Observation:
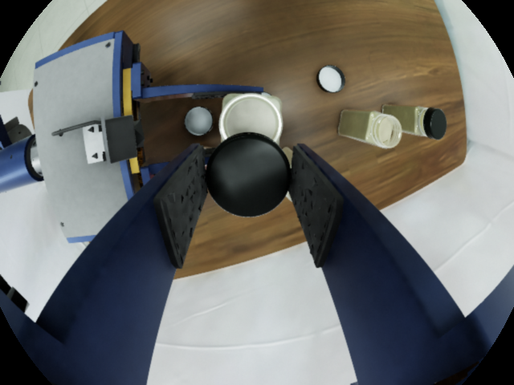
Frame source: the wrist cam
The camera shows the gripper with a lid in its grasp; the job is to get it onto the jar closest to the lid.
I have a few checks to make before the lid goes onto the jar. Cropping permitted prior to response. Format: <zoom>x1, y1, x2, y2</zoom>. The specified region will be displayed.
<zoom>120, 60, 320, 260</zoom>
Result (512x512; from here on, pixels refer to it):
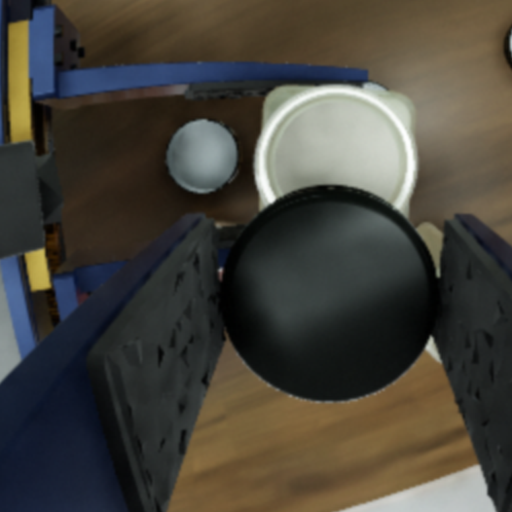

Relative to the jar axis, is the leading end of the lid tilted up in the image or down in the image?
down

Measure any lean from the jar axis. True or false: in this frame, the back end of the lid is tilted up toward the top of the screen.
True

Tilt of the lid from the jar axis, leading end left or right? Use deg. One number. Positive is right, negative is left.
0

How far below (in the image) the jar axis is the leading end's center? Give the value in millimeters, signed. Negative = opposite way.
23.7

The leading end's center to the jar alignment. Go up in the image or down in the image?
up

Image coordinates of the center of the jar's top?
(336, 165)

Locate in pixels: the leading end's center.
(329, 287)

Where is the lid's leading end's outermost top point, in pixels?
(328, 184)

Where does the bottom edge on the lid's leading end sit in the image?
(331, 383)

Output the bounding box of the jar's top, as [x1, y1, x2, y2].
[256, 86, 416, 243]

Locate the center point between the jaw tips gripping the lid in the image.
(329, 280)

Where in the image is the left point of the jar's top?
(255, 167)

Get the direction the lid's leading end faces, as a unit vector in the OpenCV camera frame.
[-0.03, -0.30, 0.95]

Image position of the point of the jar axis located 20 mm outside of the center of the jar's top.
(335, 170)

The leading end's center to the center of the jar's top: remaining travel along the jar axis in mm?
Unclear when looking along the axis: probably 10 to 22 mm. A look from the side would settle it.

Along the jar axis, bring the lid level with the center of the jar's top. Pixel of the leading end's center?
(331, 268)
